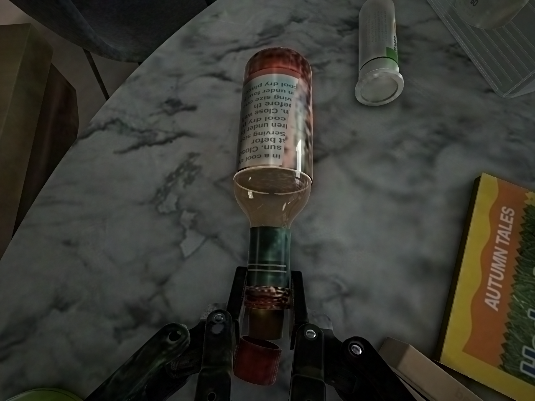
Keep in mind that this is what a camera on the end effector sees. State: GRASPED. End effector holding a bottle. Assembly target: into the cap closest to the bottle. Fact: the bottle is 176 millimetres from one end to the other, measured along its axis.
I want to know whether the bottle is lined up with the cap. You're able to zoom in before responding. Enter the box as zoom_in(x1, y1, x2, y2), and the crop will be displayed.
zoom_in(180, 180, 350, 350)
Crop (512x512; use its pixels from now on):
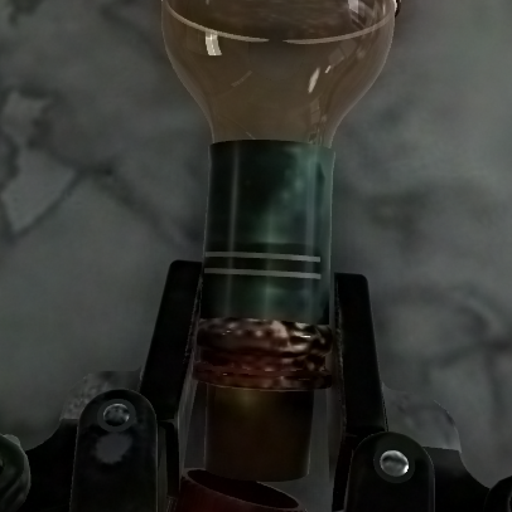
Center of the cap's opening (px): (242,488)
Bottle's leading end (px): (256,470)
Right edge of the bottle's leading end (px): (309,474)
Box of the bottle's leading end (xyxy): [203, 459, 308, 483]
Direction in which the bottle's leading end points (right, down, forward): [-0.05, 0.96, -0.28]
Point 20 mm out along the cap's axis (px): (271,370)
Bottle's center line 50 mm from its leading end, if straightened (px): (320,203)
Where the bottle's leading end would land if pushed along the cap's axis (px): (252,486)
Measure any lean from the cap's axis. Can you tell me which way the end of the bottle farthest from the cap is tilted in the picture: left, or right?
Left
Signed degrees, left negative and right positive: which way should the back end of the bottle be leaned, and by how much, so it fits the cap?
+12°
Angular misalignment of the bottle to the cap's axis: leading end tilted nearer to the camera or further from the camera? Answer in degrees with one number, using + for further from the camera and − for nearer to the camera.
3
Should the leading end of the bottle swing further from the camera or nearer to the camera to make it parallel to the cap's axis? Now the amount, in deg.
Nearer, 3°
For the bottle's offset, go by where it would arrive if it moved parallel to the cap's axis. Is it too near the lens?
No
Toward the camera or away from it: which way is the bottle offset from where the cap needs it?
Away
